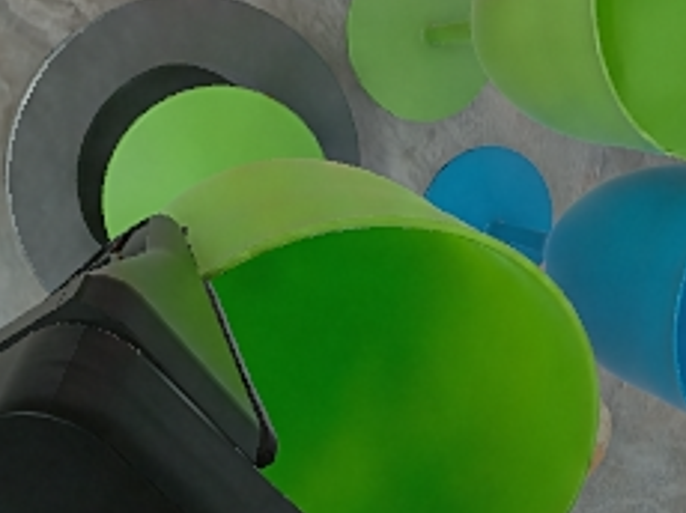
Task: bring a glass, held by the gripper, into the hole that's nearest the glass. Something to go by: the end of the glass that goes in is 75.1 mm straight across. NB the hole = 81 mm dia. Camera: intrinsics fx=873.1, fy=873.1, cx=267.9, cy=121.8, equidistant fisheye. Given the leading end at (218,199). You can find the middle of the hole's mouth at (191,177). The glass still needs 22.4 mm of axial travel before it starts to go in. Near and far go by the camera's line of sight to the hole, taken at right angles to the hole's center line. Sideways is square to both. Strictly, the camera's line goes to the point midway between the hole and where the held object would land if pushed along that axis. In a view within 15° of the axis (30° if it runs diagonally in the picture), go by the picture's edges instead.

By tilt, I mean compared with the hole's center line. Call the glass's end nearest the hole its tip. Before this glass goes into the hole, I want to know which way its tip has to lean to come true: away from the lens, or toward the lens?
Toward the lens

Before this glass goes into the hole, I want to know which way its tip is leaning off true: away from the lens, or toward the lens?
Away from the lens

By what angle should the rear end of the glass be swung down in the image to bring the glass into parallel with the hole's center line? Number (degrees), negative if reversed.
-9.8

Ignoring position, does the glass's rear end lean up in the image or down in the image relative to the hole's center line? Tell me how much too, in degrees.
down, 9.8°
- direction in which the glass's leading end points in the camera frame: [-0.18, -0.17, 0.97]
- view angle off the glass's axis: 16.4°
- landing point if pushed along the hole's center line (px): (201,191)
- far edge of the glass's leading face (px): (315,246)
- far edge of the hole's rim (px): (289,223)
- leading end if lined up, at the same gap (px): (207,184)

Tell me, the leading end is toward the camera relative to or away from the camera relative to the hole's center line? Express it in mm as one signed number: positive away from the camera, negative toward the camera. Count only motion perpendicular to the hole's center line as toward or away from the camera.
5

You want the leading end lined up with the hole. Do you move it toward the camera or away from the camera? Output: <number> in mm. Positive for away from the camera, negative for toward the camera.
-5
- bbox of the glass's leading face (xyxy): [103, 85, 330, 306]
